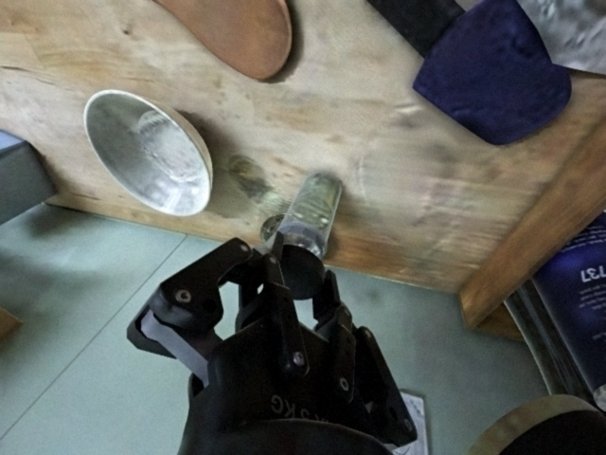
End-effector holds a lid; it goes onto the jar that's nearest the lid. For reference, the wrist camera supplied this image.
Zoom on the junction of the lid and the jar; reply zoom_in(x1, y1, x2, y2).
zoom_in(230, 210, 360, 340)
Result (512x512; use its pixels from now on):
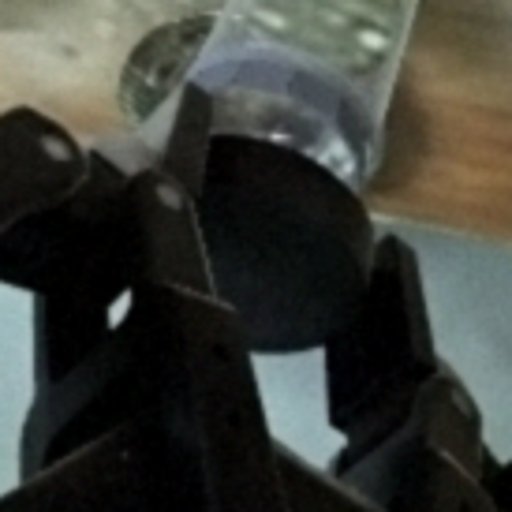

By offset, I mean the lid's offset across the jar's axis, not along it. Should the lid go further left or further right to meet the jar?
left

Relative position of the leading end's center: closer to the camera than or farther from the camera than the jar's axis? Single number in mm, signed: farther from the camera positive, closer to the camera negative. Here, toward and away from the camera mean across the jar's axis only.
-3.7

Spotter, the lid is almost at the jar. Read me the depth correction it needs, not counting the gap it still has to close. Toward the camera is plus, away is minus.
-3.7 mm

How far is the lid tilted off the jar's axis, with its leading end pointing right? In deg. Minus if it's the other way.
-2

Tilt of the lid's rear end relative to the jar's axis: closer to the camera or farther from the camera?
Closer

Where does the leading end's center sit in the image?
[250, 226]

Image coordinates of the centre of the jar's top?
[262, 159]

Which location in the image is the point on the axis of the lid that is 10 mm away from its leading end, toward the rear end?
[237, 265]

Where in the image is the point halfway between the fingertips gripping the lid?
[272, 190]

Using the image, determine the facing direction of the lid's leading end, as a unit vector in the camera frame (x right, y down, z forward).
[0.21, -0.62, 0.75]

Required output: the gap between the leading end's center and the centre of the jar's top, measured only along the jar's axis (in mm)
20.6 mm

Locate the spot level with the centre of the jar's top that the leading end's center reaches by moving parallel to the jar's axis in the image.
[277, 152]

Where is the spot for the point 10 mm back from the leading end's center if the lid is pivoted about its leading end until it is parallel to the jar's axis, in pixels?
[235, 266]
